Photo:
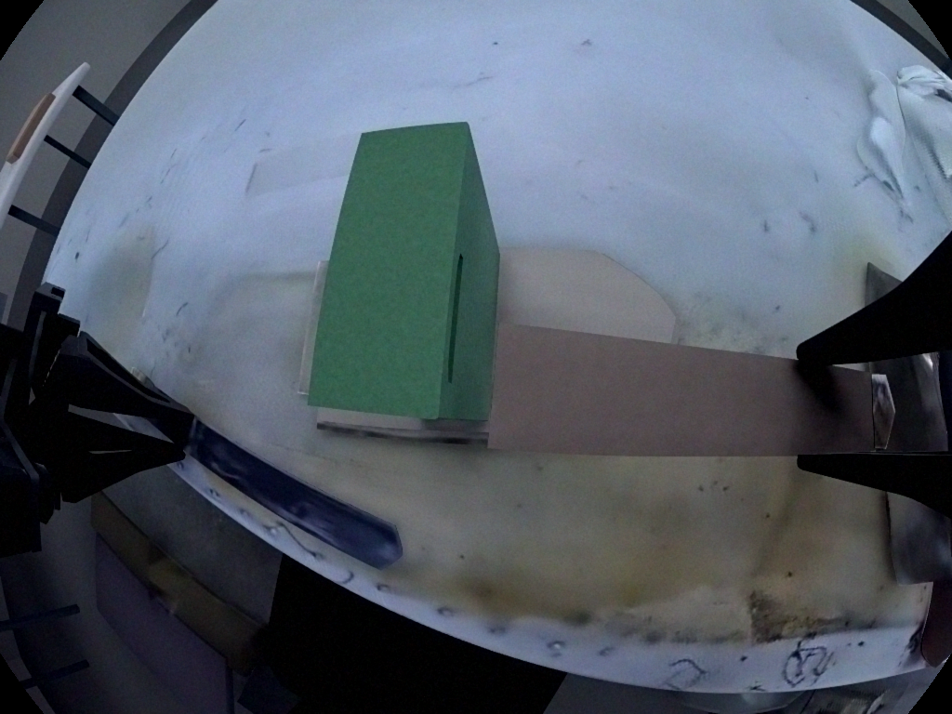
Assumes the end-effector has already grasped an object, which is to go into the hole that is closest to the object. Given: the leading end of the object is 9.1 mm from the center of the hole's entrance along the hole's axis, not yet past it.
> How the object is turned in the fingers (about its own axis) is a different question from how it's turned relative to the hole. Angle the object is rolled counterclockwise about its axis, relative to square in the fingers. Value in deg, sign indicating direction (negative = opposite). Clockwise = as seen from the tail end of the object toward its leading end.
1.2
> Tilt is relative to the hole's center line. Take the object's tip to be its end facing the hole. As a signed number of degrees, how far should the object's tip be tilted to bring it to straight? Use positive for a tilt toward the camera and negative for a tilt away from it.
-8.2°
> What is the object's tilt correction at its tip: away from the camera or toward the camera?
The tip needs 8.2° away from the camera.
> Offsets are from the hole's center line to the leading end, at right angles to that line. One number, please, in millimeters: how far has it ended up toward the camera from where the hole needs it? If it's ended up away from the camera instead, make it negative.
+3.4 mm
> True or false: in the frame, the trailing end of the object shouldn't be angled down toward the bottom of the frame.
True
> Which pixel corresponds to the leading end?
(493, 384)
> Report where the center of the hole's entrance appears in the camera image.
(455, 315)
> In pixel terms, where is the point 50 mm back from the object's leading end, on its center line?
(713, 402)
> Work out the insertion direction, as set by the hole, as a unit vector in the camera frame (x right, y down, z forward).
[-0.99, -0.05, 0.16]
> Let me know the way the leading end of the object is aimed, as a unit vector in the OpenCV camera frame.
[-1.00, -0.09, 0.02]
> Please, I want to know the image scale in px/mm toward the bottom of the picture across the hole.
4.8
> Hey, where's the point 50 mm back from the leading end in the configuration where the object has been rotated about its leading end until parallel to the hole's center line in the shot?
(730, 395)
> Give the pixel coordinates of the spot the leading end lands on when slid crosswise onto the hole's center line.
(498, 316)
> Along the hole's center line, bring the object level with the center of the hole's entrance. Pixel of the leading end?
(448, 381)
